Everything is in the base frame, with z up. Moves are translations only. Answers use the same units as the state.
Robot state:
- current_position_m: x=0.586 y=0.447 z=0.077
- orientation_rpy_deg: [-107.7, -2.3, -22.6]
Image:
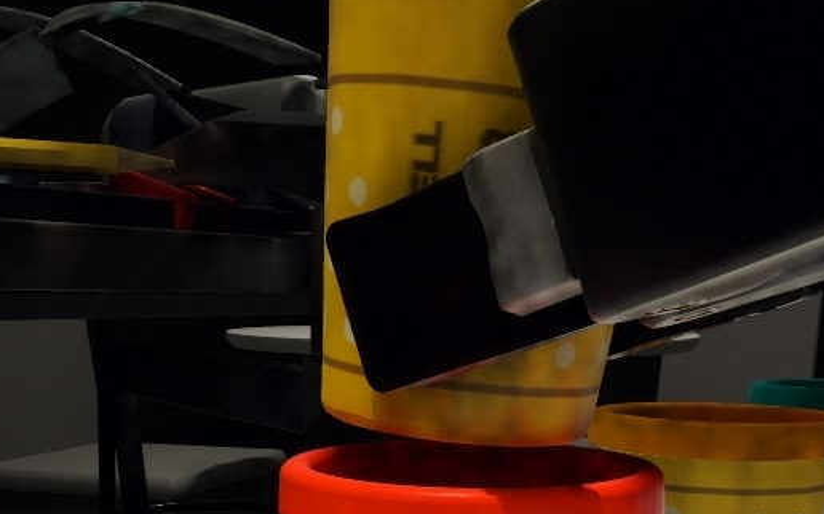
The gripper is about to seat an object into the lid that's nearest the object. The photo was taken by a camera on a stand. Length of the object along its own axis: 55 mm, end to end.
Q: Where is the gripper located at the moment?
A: x=0.586 y=0.447 z=0.077
